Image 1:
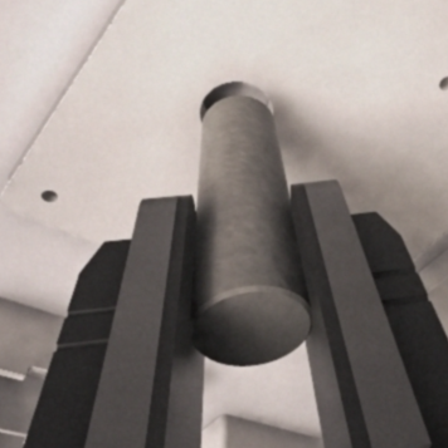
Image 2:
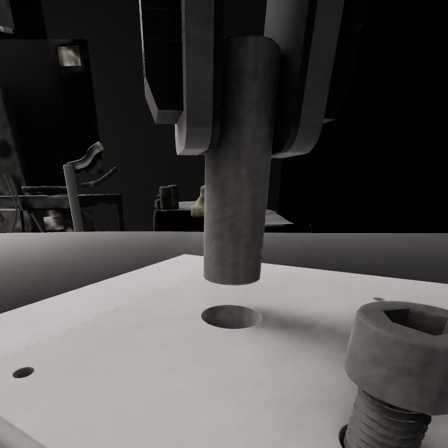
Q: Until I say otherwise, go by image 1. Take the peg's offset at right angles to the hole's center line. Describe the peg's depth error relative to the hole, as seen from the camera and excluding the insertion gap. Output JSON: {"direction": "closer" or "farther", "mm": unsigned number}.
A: {"direction": "closer", "mm": 2.9}

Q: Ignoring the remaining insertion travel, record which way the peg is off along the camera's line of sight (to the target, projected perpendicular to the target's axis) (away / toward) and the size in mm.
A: Toward, 2.9 mm

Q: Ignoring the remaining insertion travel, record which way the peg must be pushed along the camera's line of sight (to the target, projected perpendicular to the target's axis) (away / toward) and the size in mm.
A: Away, 2.9 mm
